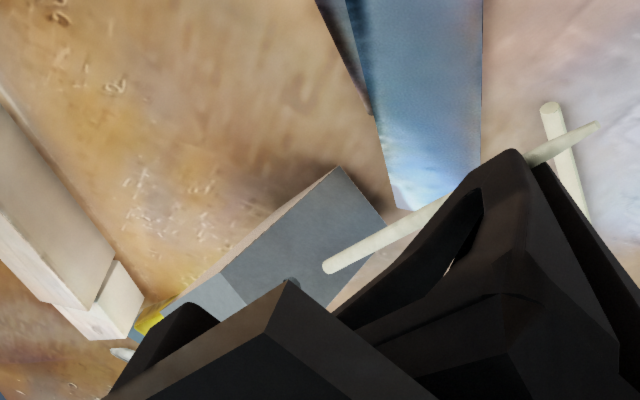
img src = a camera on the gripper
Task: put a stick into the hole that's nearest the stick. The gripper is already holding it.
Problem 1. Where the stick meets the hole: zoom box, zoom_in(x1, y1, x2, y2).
zoom_in(250, 200, 400, 350)
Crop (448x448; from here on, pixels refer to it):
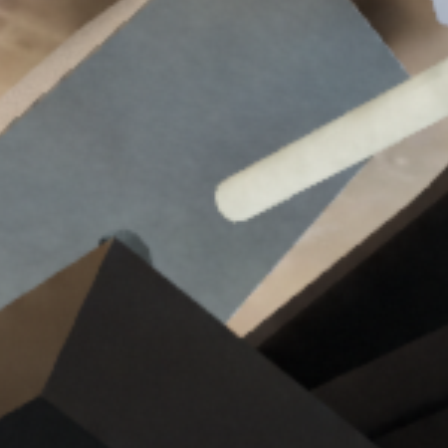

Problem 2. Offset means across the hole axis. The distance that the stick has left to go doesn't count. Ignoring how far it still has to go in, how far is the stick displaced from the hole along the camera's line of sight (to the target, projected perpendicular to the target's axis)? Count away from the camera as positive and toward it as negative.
+7.1 mm
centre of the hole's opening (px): (125, 260)
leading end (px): (233, 200)
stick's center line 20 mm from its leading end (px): (346, 140)
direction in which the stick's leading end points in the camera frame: [-0.56, 0.38, 0.74]
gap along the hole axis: 12.8 mm
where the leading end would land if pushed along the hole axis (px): (168, 235)
